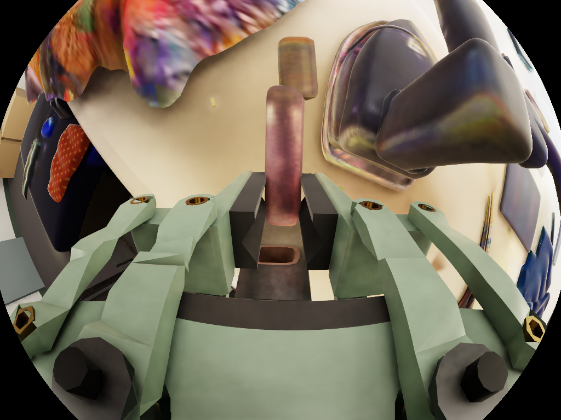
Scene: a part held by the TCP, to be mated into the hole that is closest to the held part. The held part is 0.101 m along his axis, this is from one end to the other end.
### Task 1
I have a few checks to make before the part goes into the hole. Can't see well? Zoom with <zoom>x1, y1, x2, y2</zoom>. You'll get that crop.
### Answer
<zoom>170, 80, 380, 290</zoom>
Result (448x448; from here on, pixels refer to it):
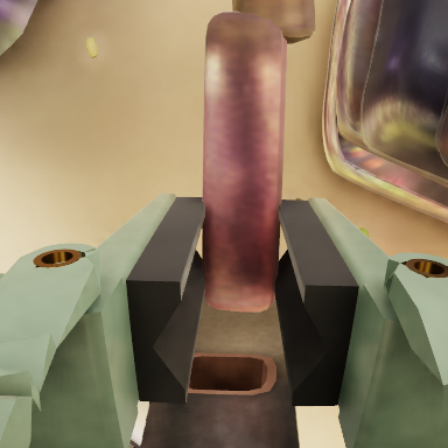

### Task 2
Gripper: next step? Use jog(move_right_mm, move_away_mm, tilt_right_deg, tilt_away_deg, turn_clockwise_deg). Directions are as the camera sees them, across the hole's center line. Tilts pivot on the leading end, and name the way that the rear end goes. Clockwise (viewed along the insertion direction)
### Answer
jog(-4.1, -12.5, 0, -14, 0)

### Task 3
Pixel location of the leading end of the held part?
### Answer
[241, 309]

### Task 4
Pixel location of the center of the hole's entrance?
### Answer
[223, 372]

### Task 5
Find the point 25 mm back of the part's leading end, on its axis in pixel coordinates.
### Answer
[243, 211]

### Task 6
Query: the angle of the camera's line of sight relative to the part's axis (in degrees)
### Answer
67.0

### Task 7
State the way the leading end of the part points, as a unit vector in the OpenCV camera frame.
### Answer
[-0.01, 0.95, 0.32]

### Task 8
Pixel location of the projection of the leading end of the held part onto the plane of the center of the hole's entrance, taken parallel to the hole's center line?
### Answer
[240, 340]

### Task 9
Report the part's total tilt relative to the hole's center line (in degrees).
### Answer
13.6
